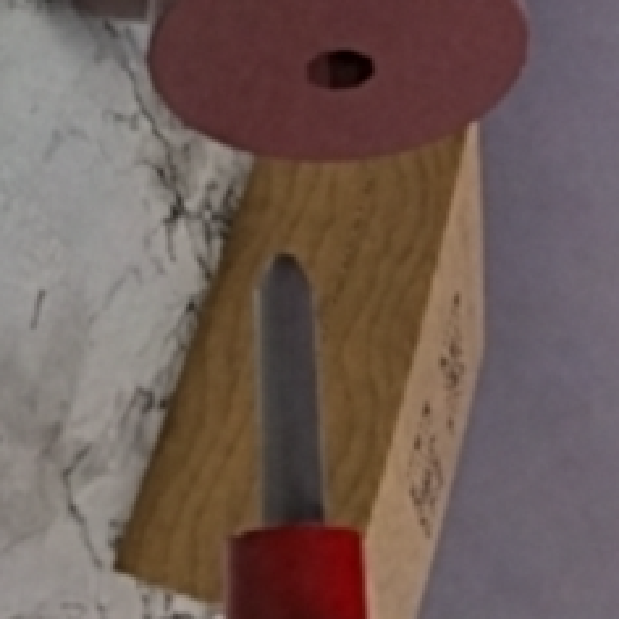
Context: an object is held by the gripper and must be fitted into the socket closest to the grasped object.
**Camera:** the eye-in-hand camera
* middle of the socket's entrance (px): (339, 70)
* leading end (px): (283, 257)
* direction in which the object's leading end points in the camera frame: [-0.03, -0.83, 0.56]
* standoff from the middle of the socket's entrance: 26.8 mm
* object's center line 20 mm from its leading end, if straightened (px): (288, 410)
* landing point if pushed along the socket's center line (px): (277, 82)
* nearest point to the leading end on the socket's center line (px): (352, 247)

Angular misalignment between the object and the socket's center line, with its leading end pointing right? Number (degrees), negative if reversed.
-1

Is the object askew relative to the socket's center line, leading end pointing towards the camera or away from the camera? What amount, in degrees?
6 degrees away

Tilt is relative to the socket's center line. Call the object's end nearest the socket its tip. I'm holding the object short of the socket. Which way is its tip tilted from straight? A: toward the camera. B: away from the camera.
B

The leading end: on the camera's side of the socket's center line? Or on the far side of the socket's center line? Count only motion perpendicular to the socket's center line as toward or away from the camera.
far side
